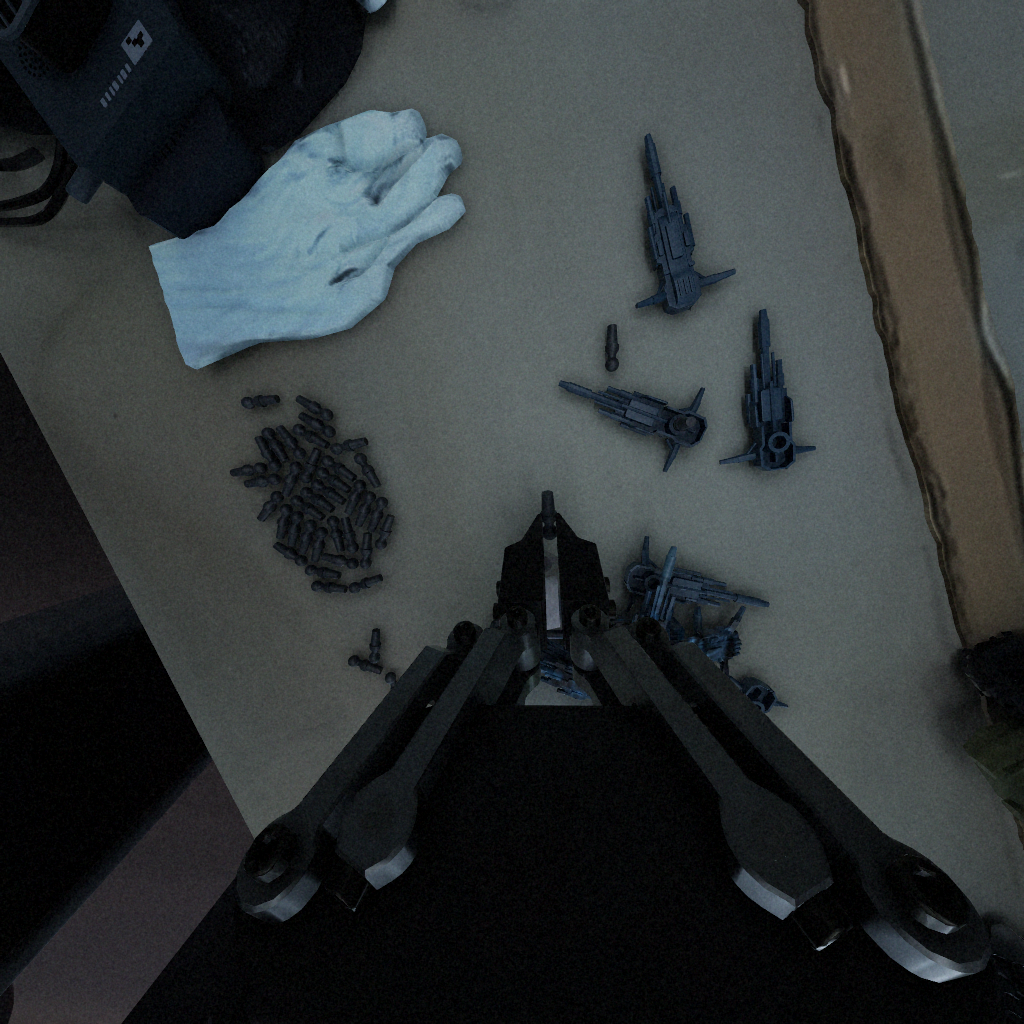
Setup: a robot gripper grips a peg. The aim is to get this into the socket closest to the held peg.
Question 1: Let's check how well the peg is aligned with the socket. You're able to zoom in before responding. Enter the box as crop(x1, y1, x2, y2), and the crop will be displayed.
crop(490, 470, 620, 600)
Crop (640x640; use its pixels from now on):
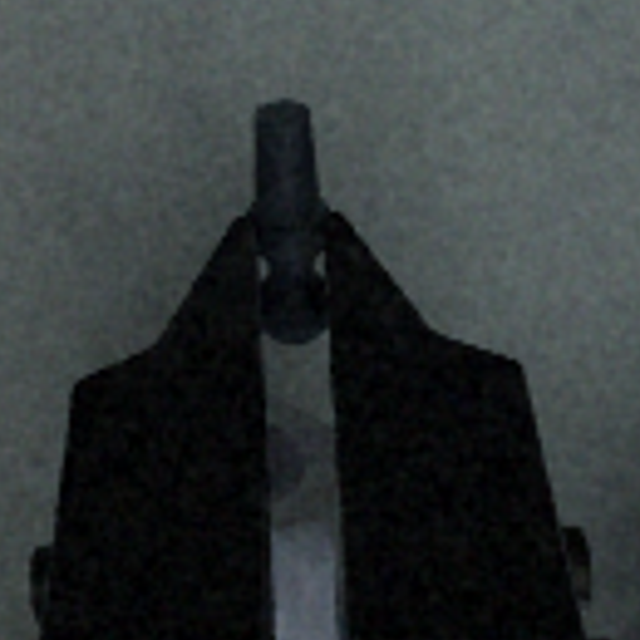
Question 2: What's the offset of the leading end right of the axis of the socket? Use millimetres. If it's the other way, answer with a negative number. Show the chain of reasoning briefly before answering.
Leading end at (296, 339), socket at (238, 464)
Gap along the axis ≈ 11.5 mm
Pushed straight in, it lands at (302, 438)
Its miss has a component of 66.1 px right
Scale that way ≈ 10.73 px/mm
Offset = 66.1 / 10.73 = 6.2 mm
=> 6.2
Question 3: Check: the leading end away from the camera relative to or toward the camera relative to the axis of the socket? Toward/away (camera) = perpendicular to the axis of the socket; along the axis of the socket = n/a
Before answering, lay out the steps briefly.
Leading end at (296, 339), socket at (238, 464)
Gap along the axis ≈ 11.5 mm
Pushed straight in, it lands at (302, 438)
Its miss has a component of 20.9 px away from the camera
Scale that way ≈ 6.8 px/mm
Offset = 20.9 / 6.8 = 3.1 mm
=> Away
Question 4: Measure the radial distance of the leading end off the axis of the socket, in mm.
6.9 mm
